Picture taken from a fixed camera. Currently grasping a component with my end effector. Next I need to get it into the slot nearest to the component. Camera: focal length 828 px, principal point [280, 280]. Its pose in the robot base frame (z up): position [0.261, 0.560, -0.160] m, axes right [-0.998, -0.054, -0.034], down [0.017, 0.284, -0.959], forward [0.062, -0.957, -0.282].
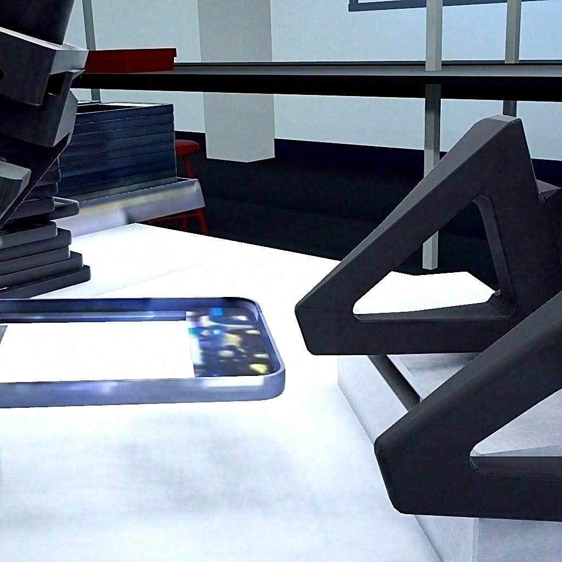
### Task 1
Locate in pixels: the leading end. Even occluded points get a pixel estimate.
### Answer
[270, 341]

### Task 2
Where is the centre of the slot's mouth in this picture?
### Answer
[378, 358]

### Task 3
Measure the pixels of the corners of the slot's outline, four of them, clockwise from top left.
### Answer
[347, 307], [420, 397], [419, 426], [348, 329]

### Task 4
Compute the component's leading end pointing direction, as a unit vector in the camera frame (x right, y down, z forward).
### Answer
[0.99, -0.01, 0.15]

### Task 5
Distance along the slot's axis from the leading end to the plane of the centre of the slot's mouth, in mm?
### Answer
32 mm

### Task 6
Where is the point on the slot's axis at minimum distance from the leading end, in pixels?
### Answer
[277, 368]

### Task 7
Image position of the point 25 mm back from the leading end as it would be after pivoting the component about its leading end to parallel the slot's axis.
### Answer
[192, 348]

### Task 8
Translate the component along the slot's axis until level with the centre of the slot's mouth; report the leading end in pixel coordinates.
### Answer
[369, 332]

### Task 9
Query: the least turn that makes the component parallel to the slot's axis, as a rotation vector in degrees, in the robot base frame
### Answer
[-1, 4, 1]

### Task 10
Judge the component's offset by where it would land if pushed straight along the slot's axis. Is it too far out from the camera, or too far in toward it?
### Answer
Too far out from the camera, 8 mm.

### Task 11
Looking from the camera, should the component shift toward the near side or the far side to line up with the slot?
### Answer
Near side

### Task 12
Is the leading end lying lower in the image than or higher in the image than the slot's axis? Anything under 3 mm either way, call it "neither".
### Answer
higher

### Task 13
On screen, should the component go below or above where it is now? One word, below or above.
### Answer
below

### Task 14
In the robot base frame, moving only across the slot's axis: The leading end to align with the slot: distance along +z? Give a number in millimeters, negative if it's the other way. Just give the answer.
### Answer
-5

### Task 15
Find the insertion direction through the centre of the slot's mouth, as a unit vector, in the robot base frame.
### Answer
[-0.98, -0.22, 0.00]

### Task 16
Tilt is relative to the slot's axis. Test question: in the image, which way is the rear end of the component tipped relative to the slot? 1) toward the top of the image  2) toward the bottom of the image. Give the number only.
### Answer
1

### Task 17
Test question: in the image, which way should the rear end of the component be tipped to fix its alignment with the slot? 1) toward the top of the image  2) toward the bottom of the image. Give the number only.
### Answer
2

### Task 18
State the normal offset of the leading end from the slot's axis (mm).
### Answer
12
